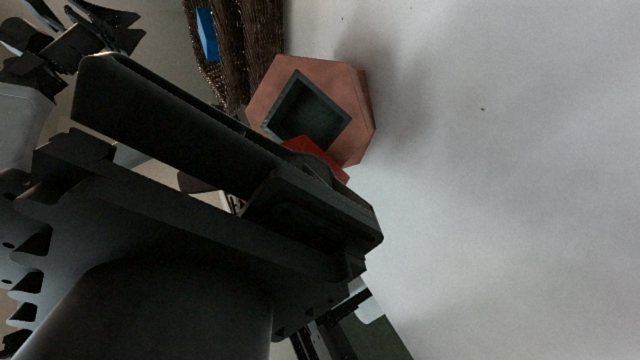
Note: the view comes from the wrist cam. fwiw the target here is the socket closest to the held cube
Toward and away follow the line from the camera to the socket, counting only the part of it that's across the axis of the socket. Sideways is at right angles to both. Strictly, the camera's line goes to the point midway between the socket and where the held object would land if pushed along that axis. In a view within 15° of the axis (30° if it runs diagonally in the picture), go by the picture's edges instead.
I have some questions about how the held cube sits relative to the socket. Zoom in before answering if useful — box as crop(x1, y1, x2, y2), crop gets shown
crop(160, 30, 480, 350)
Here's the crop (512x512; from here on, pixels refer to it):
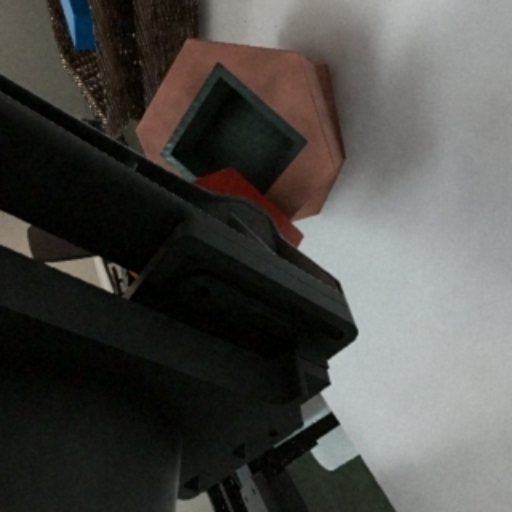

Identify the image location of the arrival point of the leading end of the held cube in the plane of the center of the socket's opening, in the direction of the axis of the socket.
(247, 226)

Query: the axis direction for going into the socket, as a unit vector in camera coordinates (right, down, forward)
[0.29, -0.31, 0.91]

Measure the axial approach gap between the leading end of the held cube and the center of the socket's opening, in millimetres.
15.3 mm

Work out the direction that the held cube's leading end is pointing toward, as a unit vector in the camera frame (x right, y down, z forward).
[0.30, -0.31, 0.90]

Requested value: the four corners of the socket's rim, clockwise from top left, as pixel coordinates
(219, 75), (295, 142), (237, 214), (169, 153)

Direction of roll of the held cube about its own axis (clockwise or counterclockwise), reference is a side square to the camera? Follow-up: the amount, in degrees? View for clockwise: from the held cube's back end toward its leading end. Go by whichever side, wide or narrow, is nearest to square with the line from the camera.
Counterclockwise, 6.2°

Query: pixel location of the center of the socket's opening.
(228, 148)

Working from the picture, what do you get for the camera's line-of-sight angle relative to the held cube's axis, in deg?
26.7°

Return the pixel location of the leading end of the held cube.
(238, 234)

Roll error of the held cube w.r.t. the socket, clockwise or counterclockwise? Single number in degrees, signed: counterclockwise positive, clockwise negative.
-1.4

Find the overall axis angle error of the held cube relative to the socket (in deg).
0.4°
